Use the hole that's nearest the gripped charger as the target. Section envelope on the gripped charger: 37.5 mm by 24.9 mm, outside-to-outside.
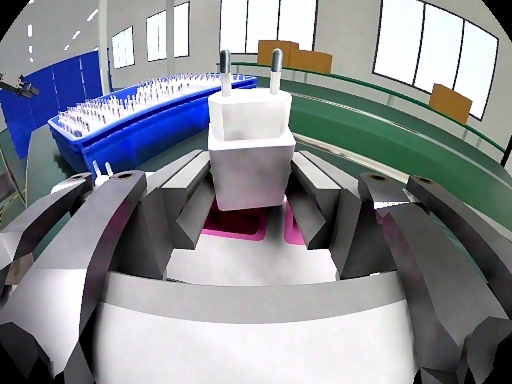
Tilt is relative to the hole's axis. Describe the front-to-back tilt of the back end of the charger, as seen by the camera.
Leaning away from the camera

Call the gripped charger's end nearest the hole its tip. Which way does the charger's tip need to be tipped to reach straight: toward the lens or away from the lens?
Away from the lens, by 7°.

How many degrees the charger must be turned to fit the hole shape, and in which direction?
16° clockwise

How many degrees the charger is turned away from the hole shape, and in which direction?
16° counterclockwise

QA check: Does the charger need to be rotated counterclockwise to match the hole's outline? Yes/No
No

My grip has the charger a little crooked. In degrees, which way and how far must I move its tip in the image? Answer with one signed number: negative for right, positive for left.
-6°

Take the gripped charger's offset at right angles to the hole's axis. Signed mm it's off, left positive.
-16.1 mm

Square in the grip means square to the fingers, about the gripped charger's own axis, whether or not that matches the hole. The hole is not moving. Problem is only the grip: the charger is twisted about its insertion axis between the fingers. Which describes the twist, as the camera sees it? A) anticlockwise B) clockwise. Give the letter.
A

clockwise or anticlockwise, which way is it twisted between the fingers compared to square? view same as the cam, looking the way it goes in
anticlockwise

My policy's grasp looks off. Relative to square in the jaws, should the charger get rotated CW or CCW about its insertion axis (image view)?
CW

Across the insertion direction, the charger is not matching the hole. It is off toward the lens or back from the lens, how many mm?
Back from the lens, 3.0 mm.
